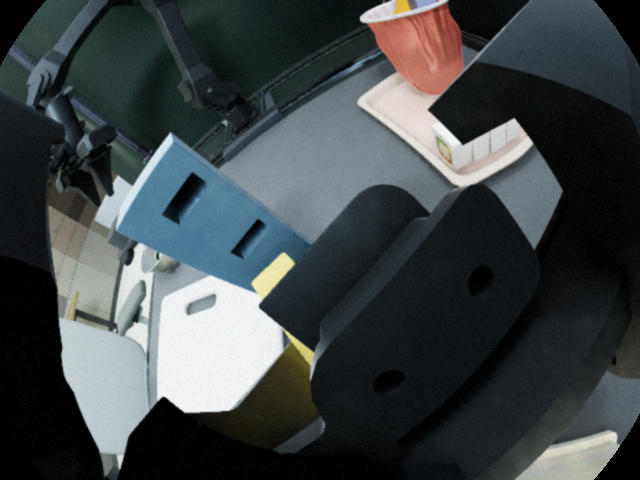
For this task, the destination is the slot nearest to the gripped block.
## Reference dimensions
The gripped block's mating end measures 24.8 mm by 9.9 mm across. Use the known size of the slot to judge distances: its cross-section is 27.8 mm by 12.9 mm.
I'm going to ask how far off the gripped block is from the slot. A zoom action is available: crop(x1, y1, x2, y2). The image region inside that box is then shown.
crop(200, 180, 310, 290)
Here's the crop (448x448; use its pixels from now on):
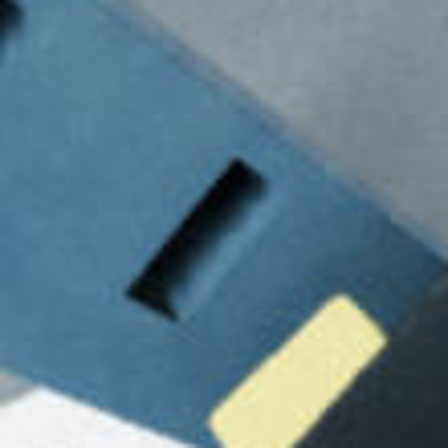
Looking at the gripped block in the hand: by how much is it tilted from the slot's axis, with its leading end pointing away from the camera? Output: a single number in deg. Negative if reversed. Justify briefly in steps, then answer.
Leading end at (290, 368)
10 mm back along its center line: (329, 418)
If it were straight, that would be at (324, 415)
The difference has a component of 6.0 px away from the camera
At about 4.96 px/mm, that's 6.0 / 4.96 = 1.2 mm
Its tail end leans asin(1.2 / 10) = 7° that way, so its leading end points toward the camera
So: -7
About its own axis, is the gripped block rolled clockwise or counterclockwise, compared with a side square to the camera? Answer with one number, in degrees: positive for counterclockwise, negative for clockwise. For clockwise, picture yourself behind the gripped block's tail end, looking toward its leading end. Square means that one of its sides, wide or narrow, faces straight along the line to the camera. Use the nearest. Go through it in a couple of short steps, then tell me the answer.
Across its leading end, its midline runs from (224, 428) to (357, 306)
Square to the camera, that would run from (218, 423) to (362, 312)
So it's rolled about 9° counterclockwise
So: 9
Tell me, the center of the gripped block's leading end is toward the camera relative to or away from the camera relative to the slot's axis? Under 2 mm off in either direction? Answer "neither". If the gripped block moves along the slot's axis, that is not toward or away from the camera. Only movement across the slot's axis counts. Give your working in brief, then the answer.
Leading end at (290, 368), slot at (207, 244)
Gap along the axis ≈ 31.8 mm
Pushed straight in, it lands at (204, 244)
Its miss has a component of 1.3 px toward the camera
Scale that way ≈ 4.97 px/mm
Offset = 1.3 / 4.97 = 0.3 mm
So: neither
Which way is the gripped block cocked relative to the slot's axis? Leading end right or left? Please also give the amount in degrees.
Left, 1°
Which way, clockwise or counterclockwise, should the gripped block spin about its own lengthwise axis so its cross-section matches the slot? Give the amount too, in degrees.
Counterclockwise, 10°
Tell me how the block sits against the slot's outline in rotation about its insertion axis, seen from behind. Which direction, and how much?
Clockwise, 10 degrees
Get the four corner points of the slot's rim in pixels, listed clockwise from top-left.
(235, 156), (290, 194), (182, 325), (123, 295)
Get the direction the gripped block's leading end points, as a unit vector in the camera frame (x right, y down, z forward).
[-0.60, -0.58, 0.55]
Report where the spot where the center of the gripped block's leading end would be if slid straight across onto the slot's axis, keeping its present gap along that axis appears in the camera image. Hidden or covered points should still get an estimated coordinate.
(293, 367)
